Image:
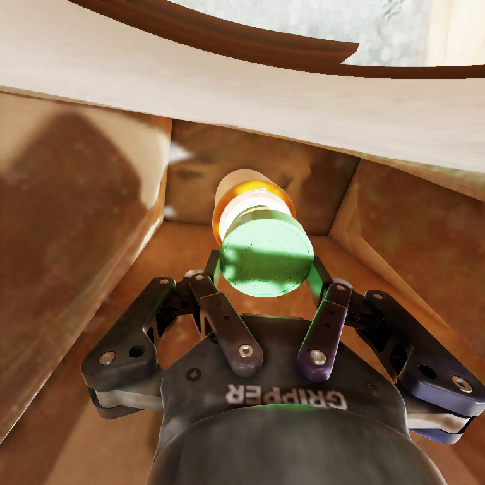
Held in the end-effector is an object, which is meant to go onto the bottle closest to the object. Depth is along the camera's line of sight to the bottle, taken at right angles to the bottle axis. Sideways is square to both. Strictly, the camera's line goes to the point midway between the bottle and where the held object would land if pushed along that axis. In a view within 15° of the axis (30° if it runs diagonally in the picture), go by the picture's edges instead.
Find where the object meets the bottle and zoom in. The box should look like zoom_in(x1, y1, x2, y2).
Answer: zoom_in(210, 180, 340, 310)
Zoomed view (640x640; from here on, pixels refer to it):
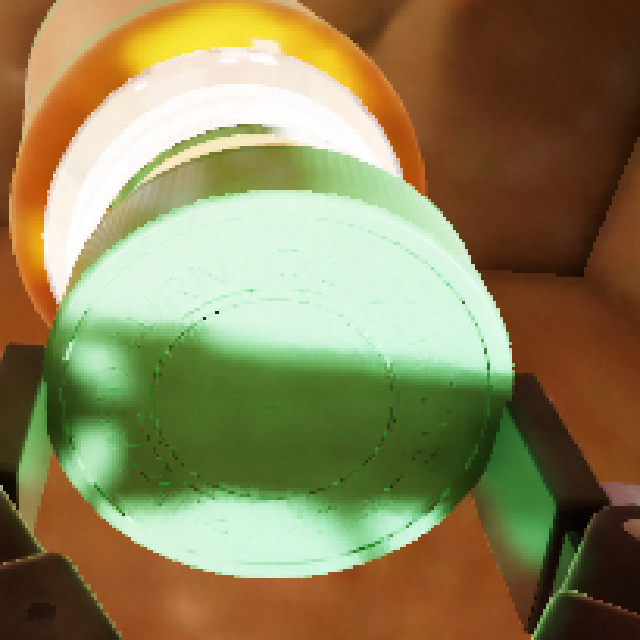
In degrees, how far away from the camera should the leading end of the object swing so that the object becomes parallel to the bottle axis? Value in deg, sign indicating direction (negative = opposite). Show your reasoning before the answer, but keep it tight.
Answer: If it were straight, the object would be seen about 28° from end-on
It's seen about 32° from end-on
Its back end leans 32 - 28 = 4° farther from the camera, so its leading end points closer to the camera
Answer: 4
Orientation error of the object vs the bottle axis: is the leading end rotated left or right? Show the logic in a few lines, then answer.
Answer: Leading end at [268, 340]
10 mm back along its center line: [270, 373]
If it were straight, that would be at [279, 368]
The difference has a component of 9.7 px left
At about 6.43 px/mm, that's 9.7 / 6.43 = 1.5 mm
Its back end leans asin(1.5 / 10) = 9° that way, so its leading end points right
Answer: right
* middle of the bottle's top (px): [249, 290]
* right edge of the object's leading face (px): [477, 281]
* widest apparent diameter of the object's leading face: 422 px
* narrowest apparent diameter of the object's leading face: 356 px
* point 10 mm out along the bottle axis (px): [258, 313]
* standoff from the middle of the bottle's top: 19.1 mm
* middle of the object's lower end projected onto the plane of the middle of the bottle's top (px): [251, 294]
